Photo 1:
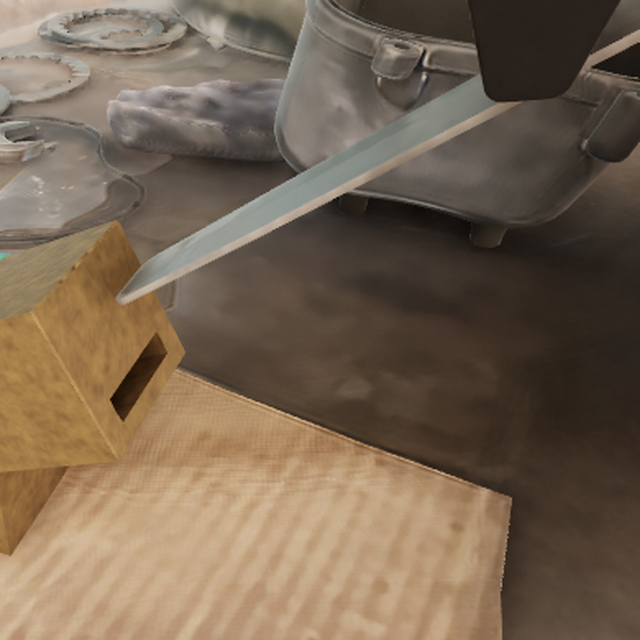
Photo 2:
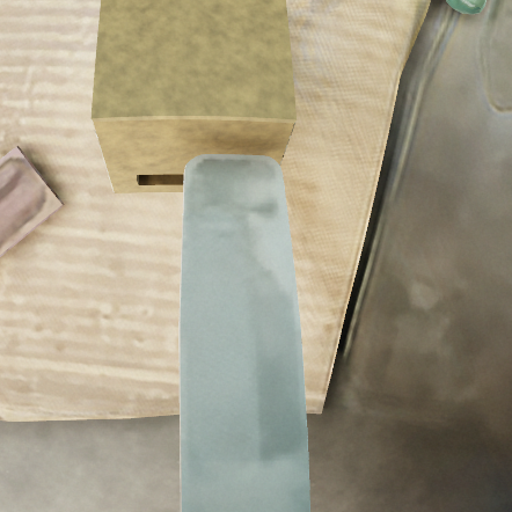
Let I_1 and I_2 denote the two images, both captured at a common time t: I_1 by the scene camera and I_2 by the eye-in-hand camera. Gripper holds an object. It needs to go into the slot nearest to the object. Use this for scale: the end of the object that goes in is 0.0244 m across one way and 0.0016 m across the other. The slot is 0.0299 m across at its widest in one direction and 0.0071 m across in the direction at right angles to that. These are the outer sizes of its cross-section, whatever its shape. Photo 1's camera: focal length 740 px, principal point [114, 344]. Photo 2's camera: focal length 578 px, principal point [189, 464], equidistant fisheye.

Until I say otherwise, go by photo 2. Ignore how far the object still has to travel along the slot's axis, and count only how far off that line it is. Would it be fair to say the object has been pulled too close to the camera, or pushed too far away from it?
pulled
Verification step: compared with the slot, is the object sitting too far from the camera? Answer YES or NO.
NO
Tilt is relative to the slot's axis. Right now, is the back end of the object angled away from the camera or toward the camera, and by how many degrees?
Toward the camera, 11 degrees
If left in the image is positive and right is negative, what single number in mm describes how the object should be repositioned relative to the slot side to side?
+10.7 mm
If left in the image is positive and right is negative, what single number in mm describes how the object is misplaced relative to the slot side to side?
-10.7 mm
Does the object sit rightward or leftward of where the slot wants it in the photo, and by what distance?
Rightward, 10.7 mm
